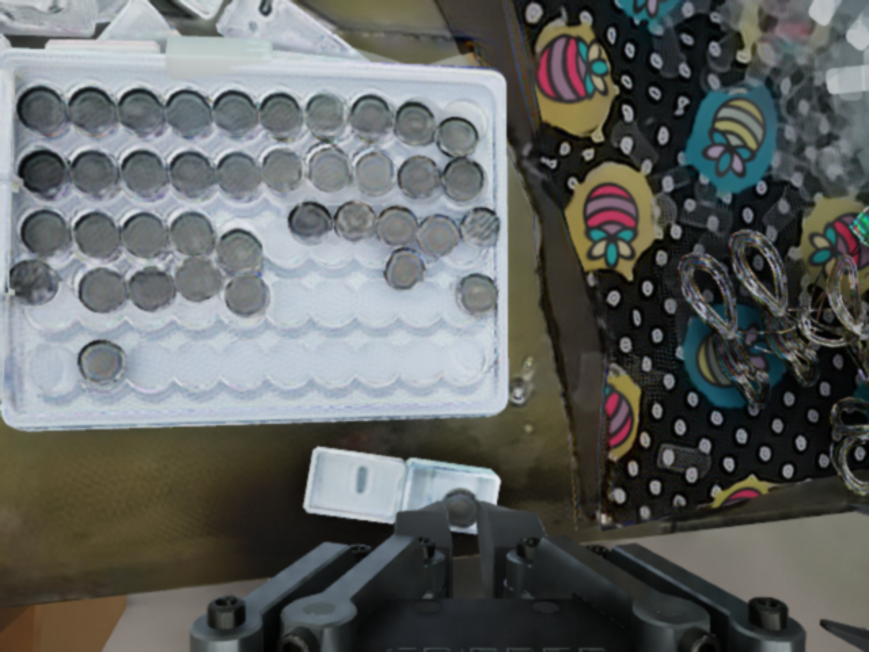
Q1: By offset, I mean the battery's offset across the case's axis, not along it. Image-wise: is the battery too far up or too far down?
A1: Too far down
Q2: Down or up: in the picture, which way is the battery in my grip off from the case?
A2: down
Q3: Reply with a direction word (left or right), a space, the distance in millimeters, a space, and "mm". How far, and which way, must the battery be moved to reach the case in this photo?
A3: left 2.1 mm
